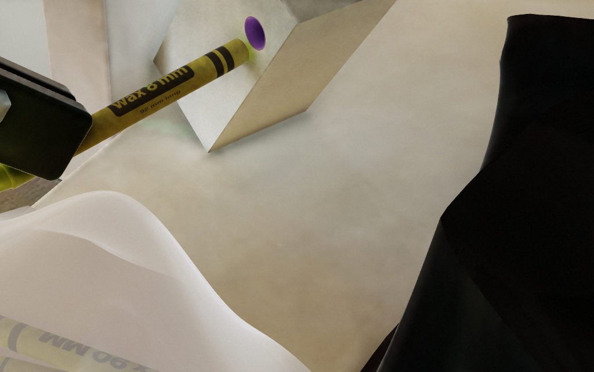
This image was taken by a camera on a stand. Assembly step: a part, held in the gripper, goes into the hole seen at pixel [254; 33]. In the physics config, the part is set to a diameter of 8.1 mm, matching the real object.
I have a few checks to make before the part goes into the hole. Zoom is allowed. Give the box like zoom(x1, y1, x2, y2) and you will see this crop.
zoom(130, 0, 280, 150)
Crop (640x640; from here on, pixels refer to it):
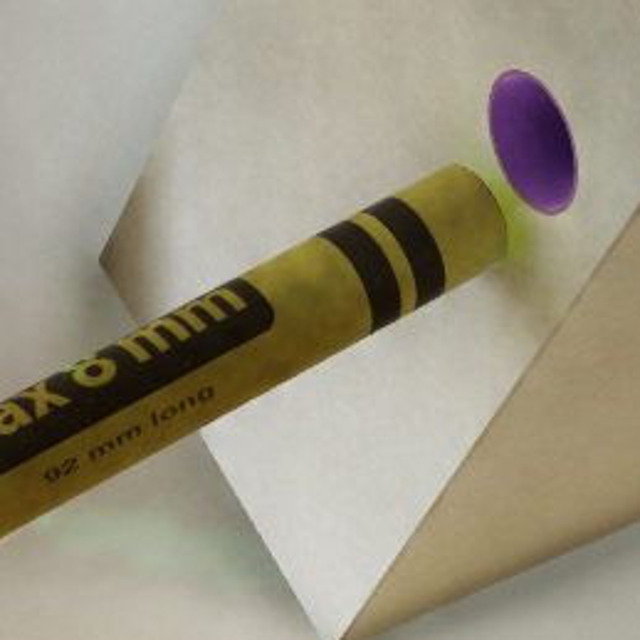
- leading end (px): (476, 212)
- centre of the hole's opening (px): (532, 142)
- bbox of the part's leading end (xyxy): [442, 161, 512, 263]
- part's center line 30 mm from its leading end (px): (139, 394)
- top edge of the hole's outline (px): (508, 76)
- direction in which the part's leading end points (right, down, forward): [0.76, -0.48, 0.44]
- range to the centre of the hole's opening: 29.8 cm
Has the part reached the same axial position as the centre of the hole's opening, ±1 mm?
yes
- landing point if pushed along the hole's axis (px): (486, 209)
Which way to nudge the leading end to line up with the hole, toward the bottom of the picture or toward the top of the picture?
up
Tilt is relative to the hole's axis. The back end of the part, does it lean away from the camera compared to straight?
Yes
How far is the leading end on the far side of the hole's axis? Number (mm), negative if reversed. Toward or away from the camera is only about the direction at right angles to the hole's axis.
9.1
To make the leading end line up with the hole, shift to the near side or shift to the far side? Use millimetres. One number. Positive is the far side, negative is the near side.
-9.1
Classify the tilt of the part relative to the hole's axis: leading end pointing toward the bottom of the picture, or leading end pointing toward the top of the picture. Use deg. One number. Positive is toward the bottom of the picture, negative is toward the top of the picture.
-7
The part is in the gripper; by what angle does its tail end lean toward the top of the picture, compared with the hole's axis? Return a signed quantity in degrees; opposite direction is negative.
-7
